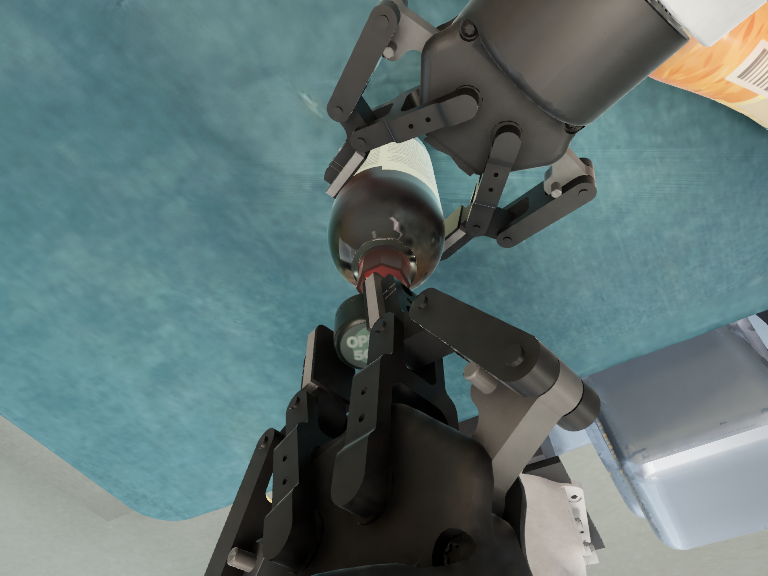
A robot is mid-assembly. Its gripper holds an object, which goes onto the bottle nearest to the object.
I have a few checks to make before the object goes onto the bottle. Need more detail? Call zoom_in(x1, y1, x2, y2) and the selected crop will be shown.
zoom_in(290, 230, 440, 380)
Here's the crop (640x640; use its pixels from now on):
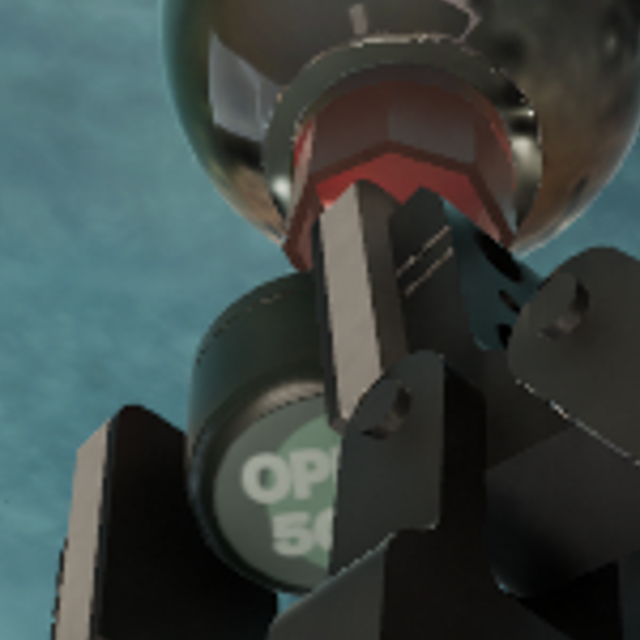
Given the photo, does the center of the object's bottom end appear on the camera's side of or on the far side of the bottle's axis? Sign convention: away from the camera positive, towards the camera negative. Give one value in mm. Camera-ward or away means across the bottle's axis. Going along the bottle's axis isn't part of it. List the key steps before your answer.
Leading end at (328, 385), bottle at (398, 243)
Gap along the axis ≈ 7.9 mm
Pushed straight on, it lands at (333, 343)
Its miss has a component of 104.7 px away from the camera
Scale that way ≈ 7.78 px/mm
Offset = 104.7 / 7.78 = 13.5 mm
Answer: 13.5
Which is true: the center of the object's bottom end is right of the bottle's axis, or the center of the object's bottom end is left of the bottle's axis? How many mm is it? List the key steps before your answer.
Leading end at (328, 385), bottle at (398, 243)
Gap along the axis ≈ 7.9 mm
Pushed straight on, it lands at (333, 343)
Its miss has a component of 56.6 px left
Scale that way ≈ 9.27 px/mm
Offset = 56.6 / 9.27 = 6.1 mm
Answer: left, 6.1 mm
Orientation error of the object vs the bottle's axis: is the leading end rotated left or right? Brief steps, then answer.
Leading end at (328, 385)
10 mm back along its center line: (333, 441)
If it were straight, that would be at (322, 442)
The difference has a component of 10.5 px right
At about 9.82 px/mm, that's 10.5 / 9.82 = 1.1 mm
Its back end leans asin(1.1 / 10) = 6° that way, so its leading end points left
Answer: left
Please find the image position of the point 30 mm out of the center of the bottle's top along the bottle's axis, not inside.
(388, 411)
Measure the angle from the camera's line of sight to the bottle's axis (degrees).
31°
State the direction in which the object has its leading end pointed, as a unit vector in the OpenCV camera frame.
[-0.08, -0.51, 0.86]
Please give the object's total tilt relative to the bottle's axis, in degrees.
6°
